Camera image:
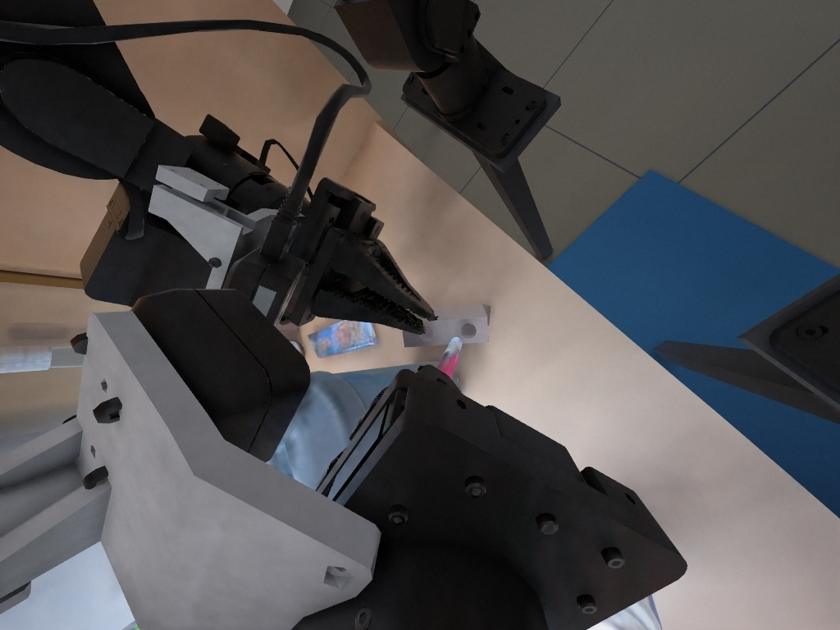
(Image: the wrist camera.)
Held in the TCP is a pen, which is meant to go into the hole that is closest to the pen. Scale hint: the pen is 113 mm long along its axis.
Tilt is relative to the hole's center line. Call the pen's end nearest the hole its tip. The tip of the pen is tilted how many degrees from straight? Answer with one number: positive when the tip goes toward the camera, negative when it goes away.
-8°
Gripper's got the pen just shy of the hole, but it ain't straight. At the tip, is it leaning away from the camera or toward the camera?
Away
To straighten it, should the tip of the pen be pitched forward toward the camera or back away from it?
The tip should be pitched forward toward the camera.
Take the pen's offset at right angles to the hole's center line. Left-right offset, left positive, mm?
11.0 mm
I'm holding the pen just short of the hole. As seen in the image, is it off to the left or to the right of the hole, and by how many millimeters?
To the left, 11.0 mm
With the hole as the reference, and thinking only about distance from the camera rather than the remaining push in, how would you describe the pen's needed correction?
Closer to the camera
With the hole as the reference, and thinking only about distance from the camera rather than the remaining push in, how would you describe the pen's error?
Further from the camera than the target
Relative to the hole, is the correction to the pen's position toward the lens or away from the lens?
Toward the lens
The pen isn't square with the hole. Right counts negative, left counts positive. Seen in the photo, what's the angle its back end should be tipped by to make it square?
-8°
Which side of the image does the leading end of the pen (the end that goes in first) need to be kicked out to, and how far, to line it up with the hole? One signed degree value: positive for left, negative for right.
8°
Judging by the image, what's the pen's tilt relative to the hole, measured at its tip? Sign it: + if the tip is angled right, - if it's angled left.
8°
